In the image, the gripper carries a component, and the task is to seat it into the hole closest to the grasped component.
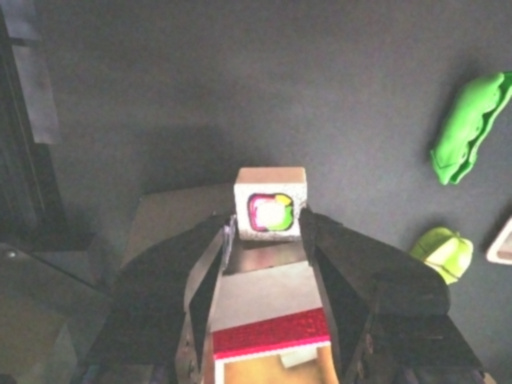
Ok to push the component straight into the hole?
Not yet. Turn the component 17.5 deg anticlockwise, as seen from its back end. Then slide it straight in.

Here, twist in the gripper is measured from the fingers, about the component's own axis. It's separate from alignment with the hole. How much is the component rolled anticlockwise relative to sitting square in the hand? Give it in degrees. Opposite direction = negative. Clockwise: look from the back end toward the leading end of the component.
-5.8
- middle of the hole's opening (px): (272, 232)
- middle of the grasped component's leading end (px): (272, 229)
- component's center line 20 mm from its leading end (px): (272, 201)
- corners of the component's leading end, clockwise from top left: (244, 219), (303, 220), (304, 241), (239, 240)
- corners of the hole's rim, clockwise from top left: (237, 226), (297, 216), (310, 239), (243, 251)
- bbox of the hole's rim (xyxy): [237, 216, 310, 251]
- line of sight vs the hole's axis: 51.8 deg
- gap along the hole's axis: 1.8 mm
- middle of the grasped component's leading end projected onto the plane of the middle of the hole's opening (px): (272, 232)
